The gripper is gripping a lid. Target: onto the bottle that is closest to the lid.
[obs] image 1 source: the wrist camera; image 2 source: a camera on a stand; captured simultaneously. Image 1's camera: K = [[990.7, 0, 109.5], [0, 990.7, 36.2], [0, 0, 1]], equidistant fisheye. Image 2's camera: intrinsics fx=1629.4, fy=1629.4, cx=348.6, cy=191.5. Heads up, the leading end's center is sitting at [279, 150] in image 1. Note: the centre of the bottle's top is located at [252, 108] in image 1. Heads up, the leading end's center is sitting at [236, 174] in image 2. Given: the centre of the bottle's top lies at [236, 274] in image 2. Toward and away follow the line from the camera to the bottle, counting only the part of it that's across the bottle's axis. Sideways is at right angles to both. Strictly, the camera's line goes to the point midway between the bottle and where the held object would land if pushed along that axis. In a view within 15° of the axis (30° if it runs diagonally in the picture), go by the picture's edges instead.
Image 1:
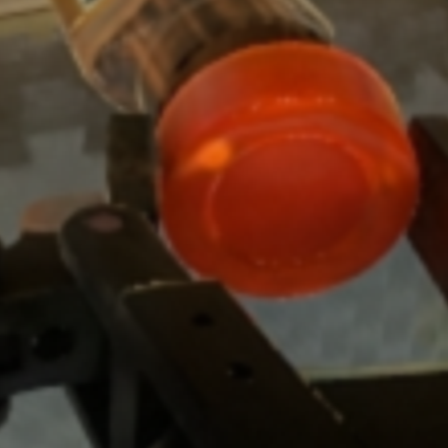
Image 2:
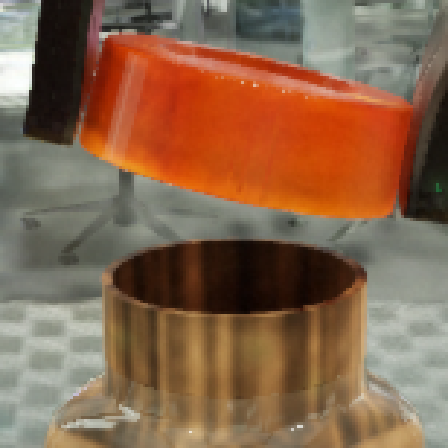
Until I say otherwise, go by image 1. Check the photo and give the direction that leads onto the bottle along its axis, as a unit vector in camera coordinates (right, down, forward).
[-0.23, -0.42, 0.88]
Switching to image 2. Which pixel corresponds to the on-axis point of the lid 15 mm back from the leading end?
[260, 69]
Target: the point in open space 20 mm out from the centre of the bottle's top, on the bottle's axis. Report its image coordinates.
[235, 135]
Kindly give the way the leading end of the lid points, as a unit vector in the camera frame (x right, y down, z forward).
[-0.23, 0.96, 0.15]
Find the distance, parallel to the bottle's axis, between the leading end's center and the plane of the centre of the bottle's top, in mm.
14 mm
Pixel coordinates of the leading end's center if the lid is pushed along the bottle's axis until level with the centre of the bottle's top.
[237, 273]
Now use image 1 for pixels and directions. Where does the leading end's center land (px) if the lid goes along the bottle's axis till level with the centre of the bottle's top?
[250, 110]
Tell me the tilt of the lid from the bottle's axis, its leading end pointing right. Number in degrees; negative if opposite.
13
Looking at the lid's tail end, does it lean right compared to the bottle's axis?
no
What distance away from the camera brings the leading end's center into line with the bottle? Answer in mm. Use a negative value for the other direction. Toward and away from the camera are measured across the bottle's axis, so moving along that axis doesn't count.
0
